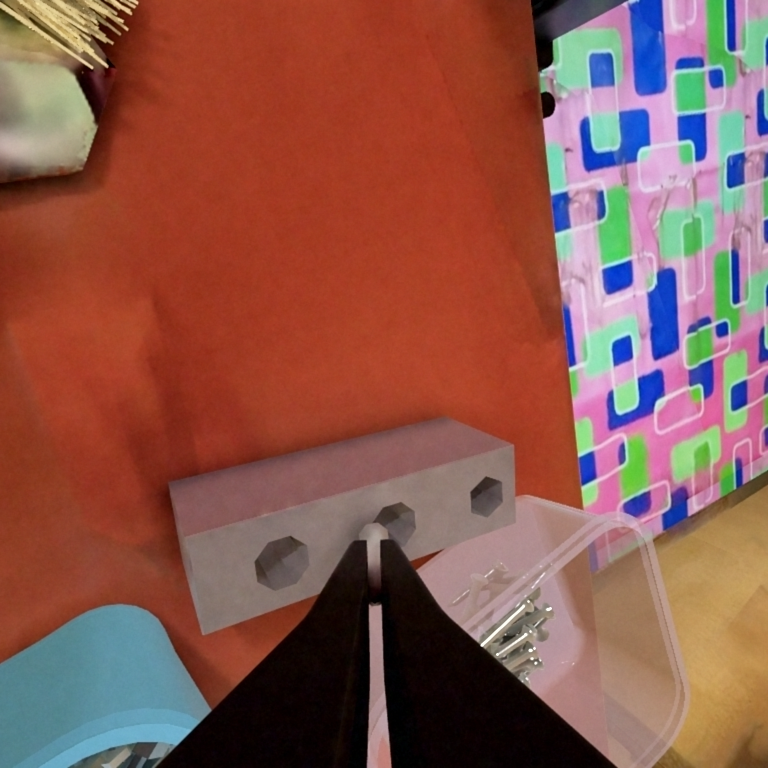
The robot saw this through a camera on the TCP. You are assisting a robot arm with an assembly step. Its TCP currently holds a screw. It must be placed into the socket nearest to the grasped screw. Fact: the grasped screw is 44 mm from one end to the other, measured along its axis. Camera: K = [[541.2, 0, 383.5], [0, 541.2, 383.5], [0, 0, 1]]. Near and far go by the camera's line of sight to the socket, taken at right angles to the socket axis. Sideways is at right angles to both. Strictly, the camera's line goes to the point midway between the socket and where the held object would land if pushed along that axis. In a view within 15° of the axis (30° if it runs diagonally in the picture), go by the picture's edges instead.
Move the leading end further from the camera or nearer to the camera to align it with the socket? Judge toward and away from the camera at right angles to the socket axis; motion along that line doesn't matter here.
Further
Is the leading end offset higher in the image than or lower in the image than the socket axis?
Lower
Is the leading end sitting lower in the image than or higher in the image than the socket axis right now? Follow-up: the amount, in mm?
5 mm lower
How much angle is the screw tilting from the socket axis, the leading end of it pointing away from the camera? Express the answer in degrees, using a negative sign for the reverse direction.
27
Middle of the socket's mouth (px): (393, 527)
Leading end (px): (374, 536)
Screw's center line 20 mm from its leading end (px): (374, 560)
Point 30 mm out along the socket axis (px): (457, 582)
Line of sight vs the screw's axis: 15 degrees
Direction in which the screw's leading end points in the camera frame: [-0.02, 0.02, 1.00]
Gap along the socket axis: 3 mm
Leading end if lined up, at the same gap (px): (398, 531)
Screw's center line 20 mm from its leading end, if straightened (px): (412, 573)
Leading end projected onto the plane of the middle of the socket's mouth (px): (369, 532)
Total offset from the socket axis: 7 mm
